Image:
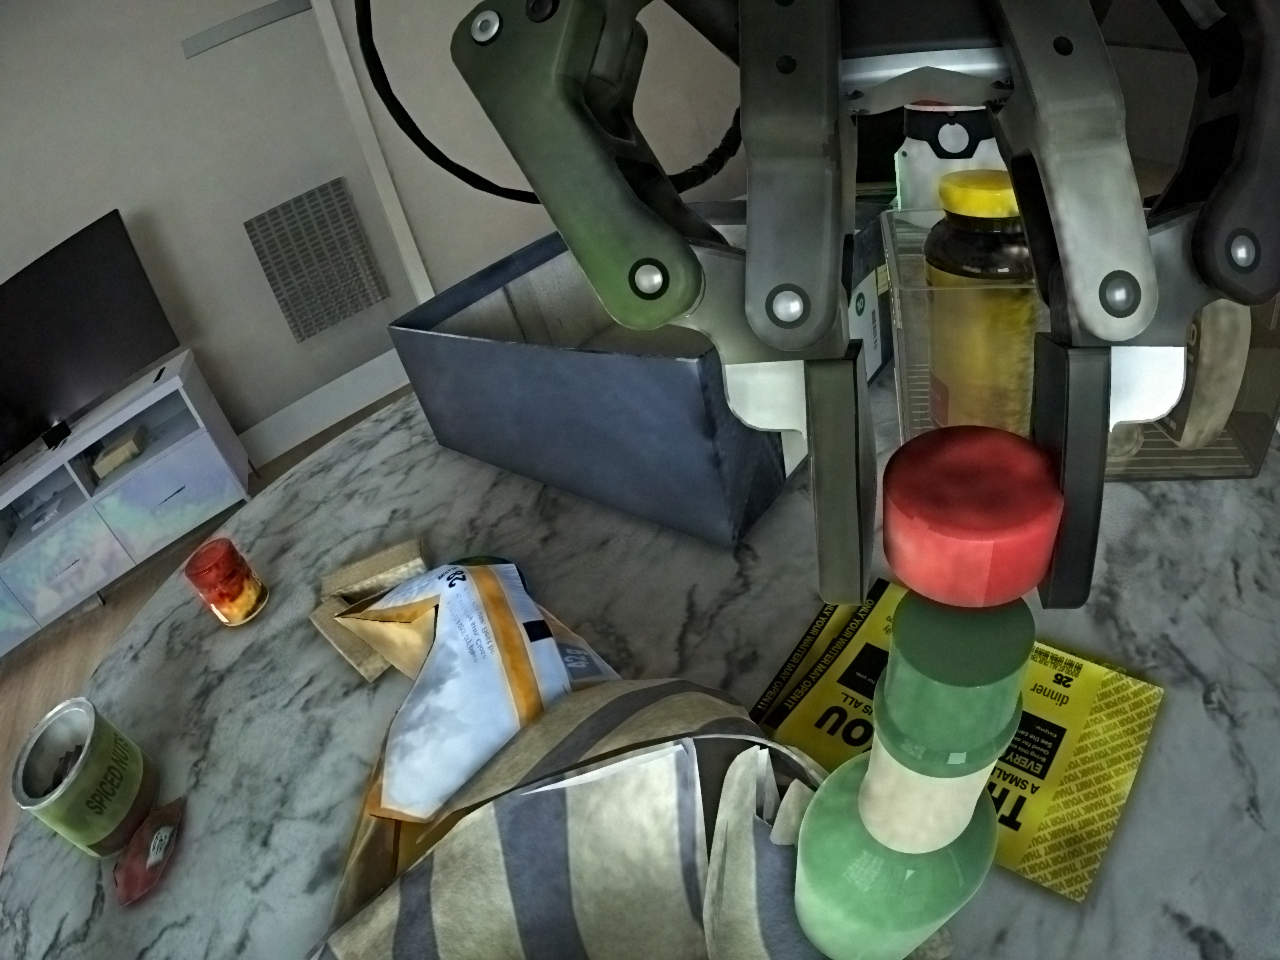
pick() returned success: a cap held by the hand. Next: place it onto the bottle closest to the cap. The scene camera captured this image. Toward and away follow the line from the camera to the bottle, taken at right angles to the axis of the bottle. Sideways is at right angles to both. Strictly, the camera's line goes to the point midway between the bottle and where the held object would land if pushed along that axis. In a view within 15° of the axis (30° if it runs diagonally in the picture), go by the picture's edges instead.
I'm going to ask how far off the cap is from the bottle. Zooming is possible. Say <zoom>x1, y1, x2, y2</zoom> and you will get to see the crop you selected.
<zoom>850, 370, 1190, 710</zoom>
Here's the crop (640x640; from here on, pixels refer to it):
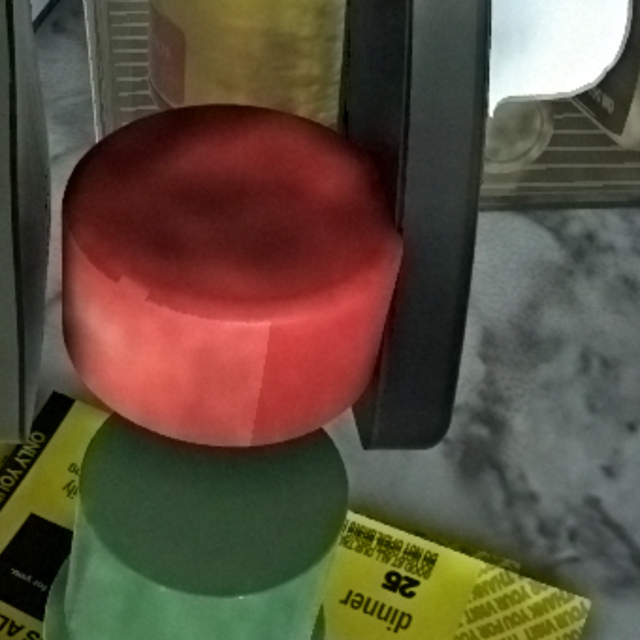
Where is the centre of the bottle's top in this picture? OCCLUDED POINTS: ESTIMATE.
(216, 480)
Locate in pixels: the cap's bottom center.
(222, 325)
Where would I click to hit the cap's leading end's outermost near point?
(204, 450)
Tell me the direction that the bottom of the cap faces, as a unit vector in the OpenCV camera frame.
[0.24, 0.78, 0.57]
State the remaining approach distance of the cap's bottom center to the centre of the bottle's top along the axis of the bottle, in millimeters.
2.9 mm
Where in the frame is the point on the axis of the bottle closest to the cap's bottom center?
(220, 454)
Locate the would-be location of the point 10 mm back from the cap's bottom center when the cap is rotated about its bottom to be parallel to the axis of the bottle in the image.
(232, 227)
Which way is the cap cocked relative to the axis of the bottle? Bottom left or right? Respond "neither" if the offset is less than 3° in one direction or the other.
neither
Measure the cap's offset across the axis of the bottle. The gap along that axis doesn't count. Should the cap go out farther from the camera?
No
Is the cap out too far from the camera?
Yes
